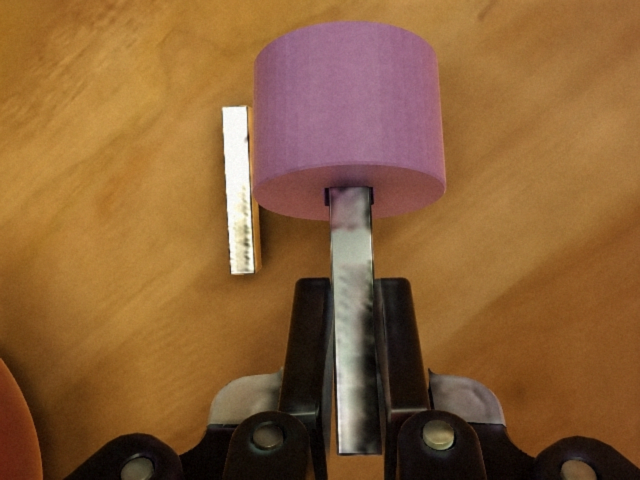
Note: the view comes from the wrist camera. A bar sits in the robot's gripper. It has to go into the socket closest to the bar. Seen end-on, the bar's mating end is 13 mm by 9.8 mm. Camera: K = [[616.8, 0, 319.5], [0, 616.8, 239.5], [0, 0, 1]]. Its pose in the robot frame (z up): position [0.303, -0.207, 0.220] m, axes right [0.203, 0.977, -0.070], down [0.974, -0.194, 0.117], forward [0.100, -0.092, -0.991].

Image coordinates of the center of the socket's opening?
x=348, y=196
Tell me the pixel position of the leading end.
x=350, y=194
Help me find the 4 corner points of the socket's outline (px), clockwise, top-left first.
x=321, y=188, x=375, y=185, x=373, y=204, x=324, y=206
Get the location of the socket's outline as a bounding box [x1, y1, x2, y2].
[321, 185, 375, 206]
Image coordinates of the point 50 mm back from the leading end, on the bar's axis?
x=354, y=418
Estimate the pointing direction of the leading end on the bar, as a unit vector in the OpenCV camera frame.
[0.00, -0.97, 0.26]
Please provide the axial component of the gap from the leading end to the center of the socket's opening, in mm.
1.3 mm
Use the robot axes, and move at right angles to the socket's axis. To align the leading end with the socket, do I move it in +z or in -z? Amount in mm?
-z, 5.5 mm
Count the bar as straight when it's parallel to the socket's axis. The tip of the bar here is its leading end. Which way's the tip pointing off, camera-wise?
Away from the camera.
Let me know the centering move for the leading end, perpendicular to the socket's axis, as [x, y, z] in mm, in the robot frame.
[1.9, -0.8, -5.5]
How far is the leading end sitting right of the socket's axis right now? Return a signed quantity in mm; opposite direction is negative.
0.3
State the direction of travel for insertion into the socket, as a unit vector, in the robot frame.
[-0.93, 0.15, -0.33]
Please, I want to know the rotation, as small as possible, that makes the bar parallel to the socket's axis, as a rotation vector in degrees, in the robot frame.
[0, 2, 1]
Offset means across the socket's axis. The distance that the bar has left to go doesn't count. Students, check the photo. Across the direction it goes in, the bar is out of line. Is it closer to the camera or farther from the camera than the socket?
Closer
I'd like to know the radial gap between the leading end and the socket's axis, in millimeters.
5.9 mm
